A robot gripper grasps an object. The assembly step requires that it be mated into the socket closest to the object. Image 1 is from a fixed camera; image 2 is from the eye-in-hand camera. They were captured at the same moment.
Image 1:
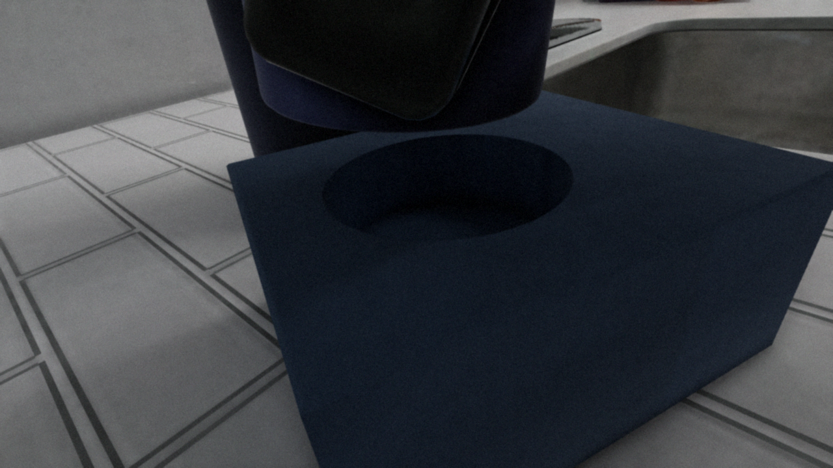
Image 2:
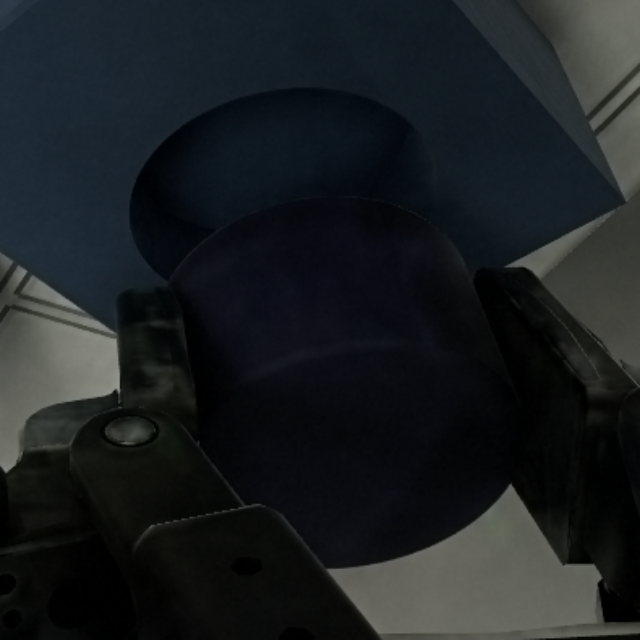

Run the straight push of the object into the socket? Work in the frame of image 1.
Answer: No. Tilt the object's rear end 5° left, pivoting on its leading end. Move the object 0.0056 m right and 0.0008 m away from the camera. Then guide it straight in.
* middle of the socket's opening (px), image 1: (444, 175)
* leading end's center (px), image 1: (402, 88)
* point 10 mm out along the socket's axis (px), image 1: (440, 119)
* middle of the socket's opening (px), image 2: (281, 207)
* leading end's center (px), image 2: (310, 314)
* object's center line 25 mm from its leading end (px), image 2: (345, 455)
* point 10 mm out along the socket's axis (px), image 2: (291, 258)
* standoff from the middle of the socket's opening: 0.0158 m
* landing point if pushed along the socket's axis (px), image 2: (293, 232)
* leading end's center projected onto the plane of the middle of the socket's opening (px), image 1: (412, 180)
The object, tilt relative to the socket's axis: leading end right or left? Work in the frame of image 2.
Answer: left
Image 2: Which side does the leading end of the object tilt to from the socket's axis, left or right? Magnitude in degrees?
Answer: left, 2°
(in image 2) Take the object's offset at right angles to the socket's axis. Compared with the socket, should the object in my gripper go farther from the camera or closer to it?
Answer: It should go closer to the camera.
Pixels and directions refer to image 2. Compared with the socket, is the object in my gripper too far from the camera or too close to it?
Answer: It's too far from the camera.
